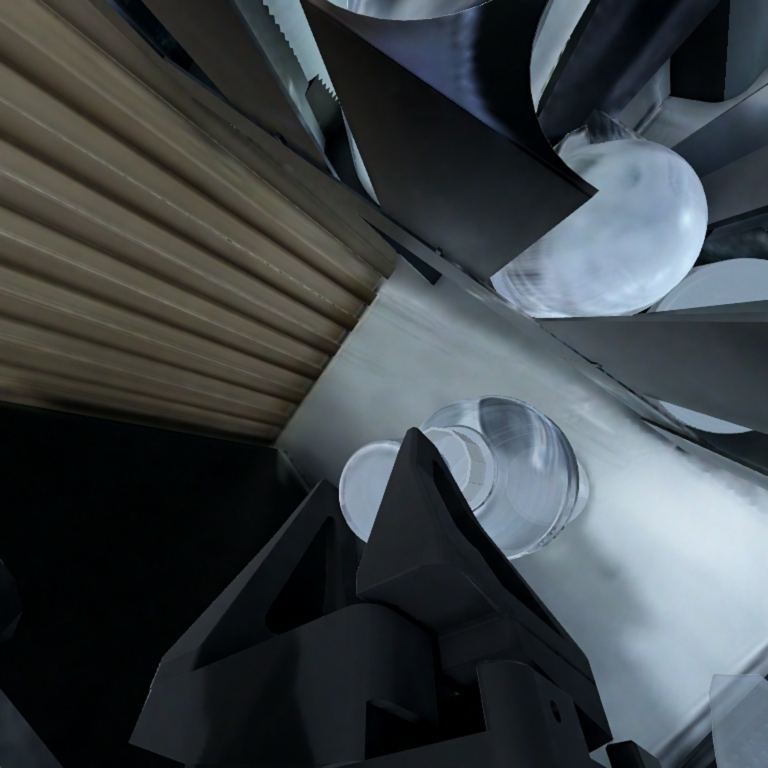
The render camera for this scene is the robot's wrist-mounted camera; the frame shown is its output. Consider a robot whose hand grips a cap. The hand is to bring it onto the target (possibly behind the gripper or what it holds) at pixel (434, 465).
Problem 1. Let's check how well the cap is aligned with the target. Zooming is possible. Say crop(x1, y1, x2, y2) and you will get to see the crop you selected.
crop(290, 360, 560, 630)
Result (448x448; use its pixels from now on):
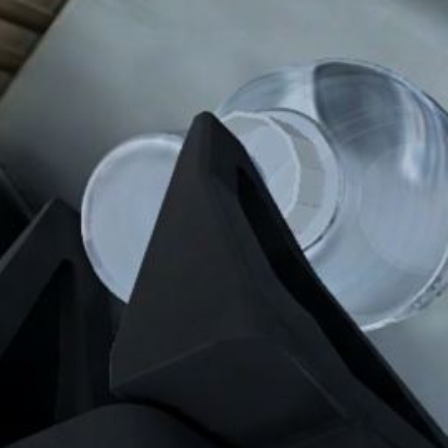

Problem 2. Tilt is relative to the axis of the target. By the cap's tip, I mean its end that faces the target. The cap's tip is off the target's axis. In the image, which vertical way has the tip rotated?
Up

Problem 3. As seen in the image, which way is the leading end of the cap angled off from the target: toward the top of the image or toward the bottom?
top

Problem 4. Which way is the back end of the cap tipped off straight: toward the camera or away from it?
The back end is tipped toward the camera.

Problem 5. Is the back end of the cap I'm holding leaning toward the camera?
Yes.

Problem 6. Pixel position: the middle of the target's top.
(239, 175)

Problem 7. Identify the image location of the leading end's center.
(192, 213)

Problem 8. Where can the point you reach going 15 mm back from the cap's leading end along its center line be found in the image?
(164, 217)

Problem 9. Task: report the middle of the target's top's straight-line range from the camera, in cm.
19.6 cm

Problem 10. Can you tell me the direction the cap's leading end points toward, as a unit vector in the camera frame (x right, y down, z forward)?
[0.47, 0.15, 0.87]

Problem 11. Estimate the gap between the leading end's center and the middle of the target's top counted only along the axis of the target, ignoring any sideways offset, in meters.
0.024

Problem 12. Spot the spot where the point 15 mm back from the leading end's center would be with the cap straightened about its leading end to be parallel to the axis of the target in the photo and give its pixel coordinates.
(158, 209)

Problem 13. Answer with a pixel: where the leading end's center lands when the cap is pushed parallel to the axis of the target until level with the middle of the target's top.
(237, 217)
